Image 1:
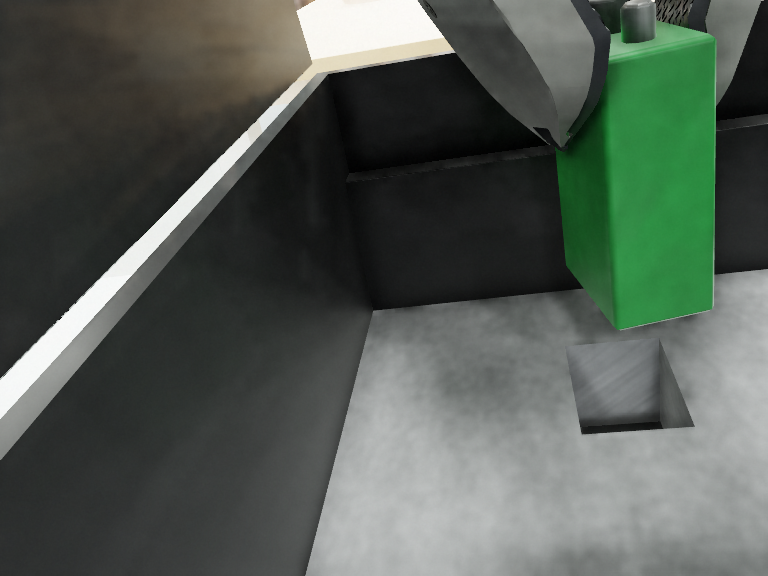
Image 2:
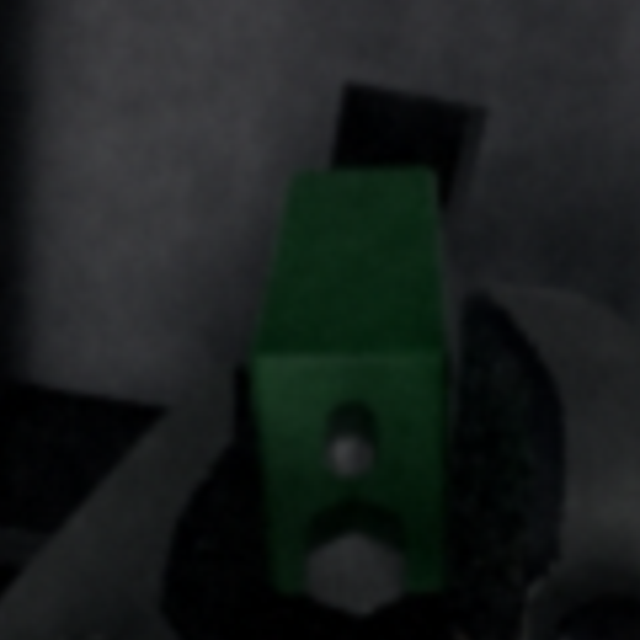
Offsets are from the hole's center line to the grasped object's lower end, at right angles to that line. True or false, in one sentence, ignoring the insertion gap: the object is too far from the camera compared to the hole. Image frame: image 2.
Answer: True, it is too far from the camera.
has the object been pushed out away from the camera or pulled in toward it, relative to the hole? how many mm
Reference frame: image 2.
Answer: pushed out away from the camera, 3 mm
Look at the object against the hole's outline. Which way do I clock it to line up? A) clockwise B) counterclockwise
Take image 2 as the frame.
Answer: A
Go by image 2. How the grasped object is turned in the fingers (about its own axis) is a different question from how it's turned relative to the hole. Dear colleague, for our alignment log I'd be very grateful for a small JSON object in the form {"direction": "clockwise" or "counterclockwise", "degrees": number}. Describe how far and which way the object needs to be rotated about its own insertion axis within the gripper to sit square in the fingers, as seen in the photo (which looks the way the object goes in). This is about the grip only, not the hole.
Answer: {"direction": "clockwise", "degrees": 2}
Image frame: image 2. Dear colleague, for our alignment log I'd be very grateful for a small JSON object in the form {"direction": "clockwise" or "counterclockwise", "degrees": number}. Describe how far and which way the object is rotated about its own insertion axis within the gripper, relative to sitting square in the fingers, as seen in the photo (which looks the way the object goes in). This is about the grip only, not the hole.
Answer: {"direction": "counterclockwise", "degrees": 2}
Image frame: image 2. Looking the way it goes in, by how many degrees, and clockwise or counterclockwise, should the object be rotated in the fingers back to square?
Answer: It should be rotated 2° clockwise back to square.
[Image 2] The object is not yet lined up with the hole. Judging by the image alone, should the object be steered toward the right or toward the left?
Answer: Toward the right
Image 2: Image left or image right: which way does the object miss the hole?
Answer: Image left
